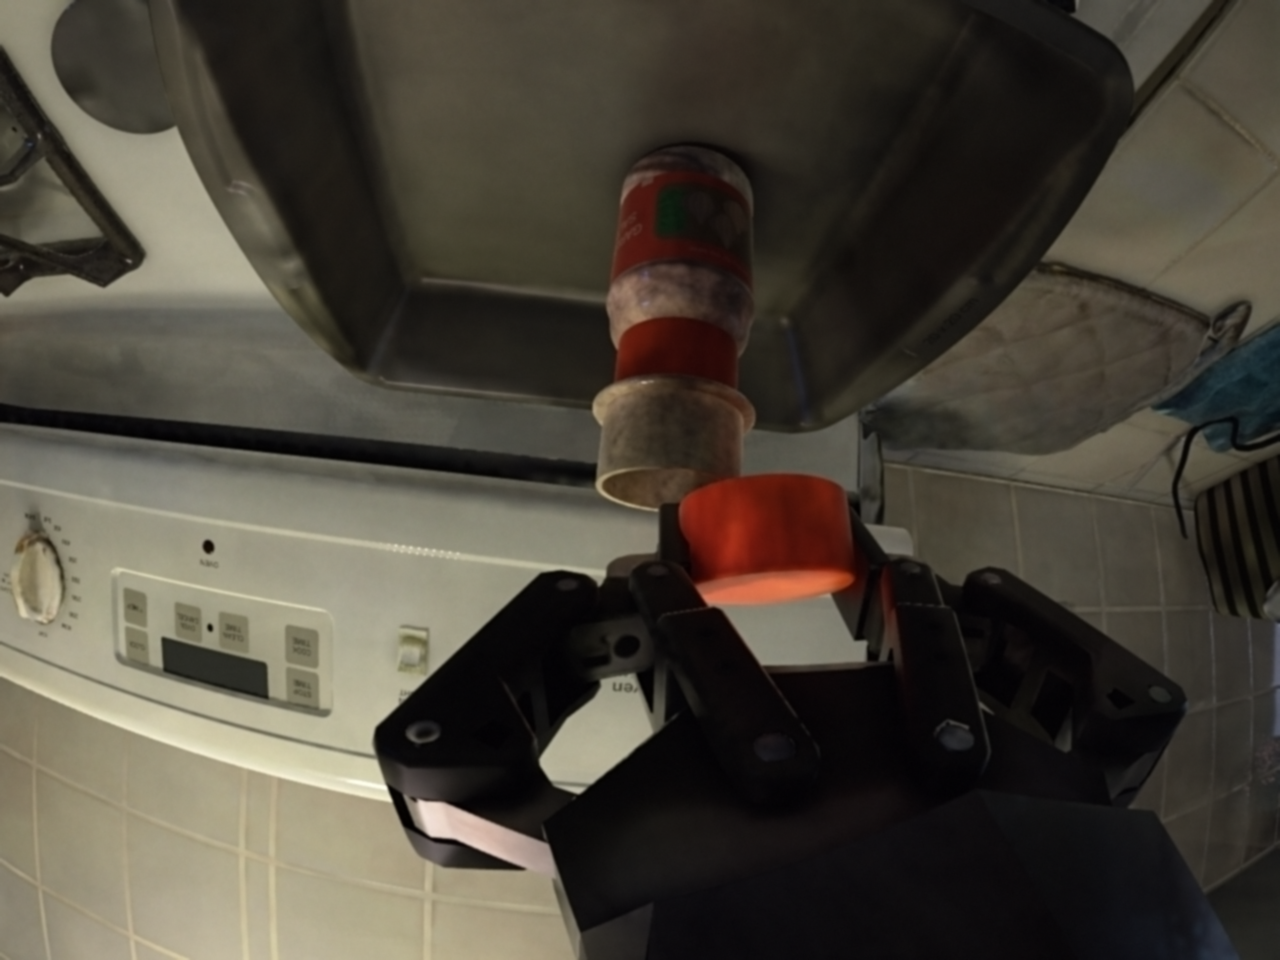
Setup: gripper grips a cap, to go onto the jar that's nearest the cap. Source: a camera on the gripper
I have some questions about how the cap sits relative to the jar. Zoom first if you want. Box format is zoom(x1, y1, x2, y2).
zoom(500, 230, 990, 720)
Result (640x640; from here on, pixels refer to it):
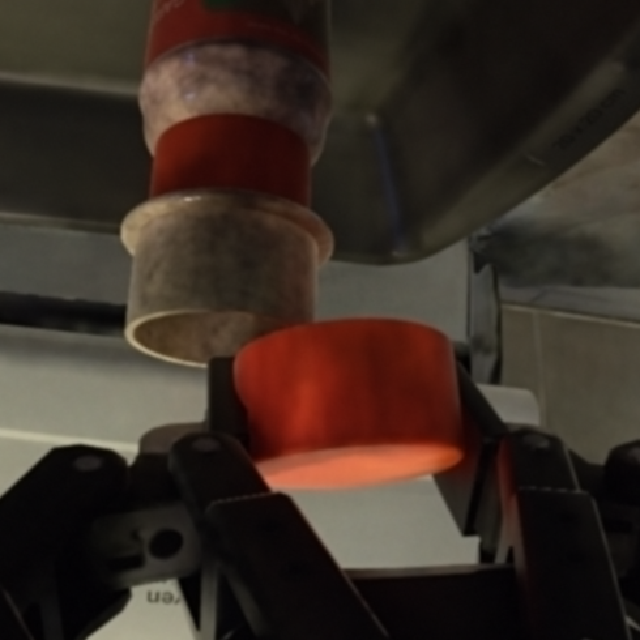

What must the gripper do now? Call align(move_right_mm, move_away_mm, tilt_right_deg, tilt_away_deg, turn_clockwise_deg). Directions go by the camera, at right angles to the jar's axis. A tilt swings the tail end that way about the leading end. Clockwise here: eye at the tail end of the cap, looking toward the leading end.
align(-24.8, 1.7, -5, 2, 0)
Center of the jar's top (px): [220, 343]
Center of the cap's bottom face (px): [343, 358]
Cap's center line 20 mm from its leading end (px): [350, 457]
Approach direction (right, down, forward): [0.07, -0.94, 0.33]
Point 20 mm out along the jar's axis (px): [213, 440]
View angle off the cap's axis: 72 degrees
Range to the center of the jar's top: 16.1 cm
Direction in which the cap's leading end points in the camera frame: [-0.01, -0.93, 0.36]
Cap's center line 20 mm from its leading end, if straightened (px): [341, 457]
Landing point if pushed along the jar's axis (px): [343, 345]
